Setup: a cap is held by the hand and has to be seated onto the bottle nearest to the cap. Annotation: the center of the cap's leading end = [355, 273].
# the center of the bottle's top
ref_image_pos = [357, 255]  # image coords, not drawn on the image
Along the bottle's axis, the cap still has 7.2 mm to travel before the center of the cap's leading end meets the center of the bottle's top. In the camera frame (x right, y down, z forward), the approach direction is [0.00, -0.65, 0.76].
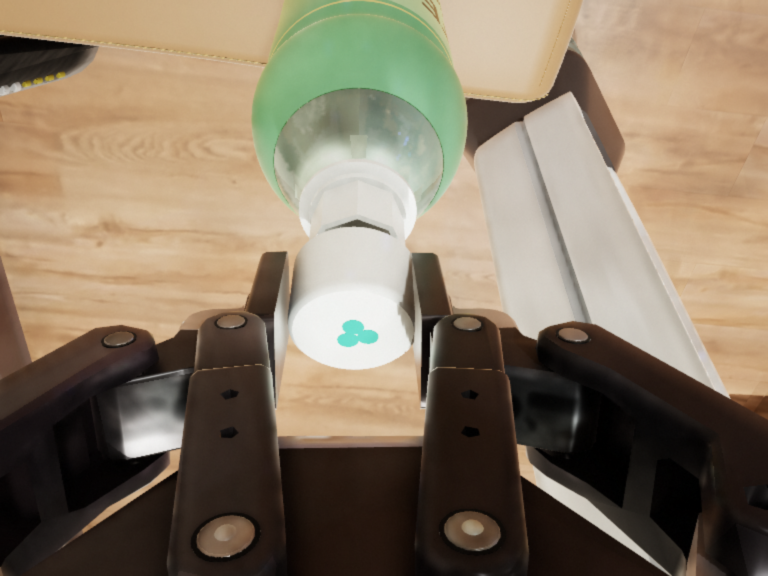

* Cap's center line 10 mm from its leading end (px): [354, 303]
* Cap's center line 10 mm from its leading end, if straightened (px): [353, 300]
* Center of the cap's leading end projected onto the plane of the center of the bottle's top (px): [355, 255]
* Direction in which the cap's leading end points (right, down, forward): [0.00, -0.72, 0.69]
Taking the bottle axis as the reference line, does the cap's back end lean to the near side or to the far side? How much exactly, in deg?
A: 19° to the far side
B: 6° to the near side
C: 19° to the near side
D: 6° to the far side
D
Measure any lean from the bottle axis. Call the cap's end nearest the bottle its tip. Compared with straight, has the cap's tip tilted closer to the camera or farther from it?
Closer to the camera.
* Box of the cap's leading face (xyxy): [293, 227, 416, 313]
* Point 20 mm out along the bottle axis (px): [354, 308]
